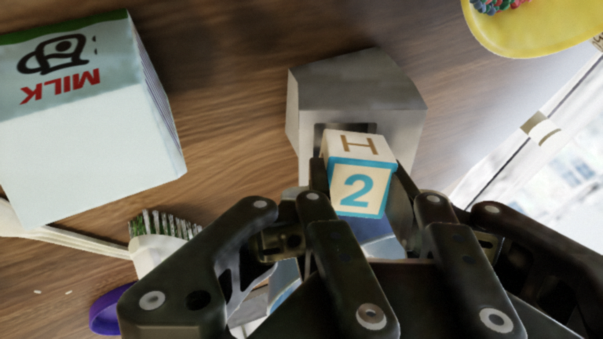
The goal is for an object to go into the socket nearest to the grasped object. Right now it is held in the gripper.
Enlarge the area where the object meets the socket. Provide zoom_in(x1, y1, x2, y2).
zoom_in(280, 90, 430, 240)
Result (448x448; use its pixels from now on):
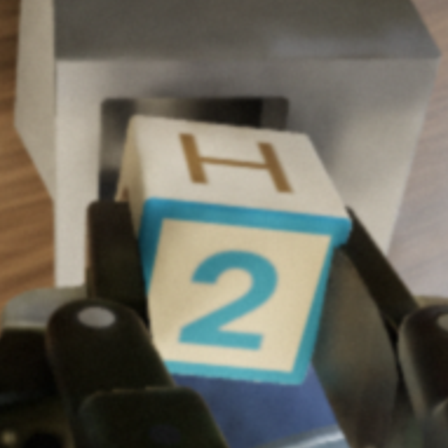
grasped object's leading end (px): [202, 202]
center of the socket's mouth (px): [188, 173]
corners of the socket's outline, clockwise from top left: [101, 98], [290, 96], [266, 239], [96, 241]
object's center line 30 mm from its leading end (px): [228, 297]
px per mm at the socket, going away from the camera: 4.3
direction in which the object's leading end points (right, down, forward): [-0.02, -0.50, 0.86]
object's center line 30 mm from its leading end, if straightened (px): [225, 326]
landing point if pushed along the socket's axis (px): [196, 170]
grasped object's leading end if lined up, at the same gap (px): [194, 205]
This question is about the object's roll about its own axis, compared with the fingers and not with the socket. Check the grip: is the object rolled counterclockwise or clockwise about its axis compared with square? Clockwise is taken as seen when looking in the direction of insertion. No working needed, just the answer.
clockwise
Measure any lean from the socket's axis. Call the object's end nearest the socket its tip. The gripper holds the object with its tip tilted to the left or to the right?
The tip is tilted to the left.
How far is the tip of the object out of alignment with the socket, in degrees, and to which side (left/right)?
2 degrees, left
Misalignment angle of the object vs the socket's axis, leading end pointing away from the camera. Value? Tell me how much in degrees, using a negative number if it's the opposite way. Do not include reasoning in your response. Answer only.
+11
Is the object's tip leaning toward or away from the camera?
It's leaning away from the camera.
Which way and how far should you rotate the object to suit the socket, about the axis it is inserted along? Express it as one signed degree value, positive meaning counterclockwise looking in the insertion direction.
+7°
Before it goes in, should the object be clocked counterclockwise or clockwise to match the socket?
counterclockwise
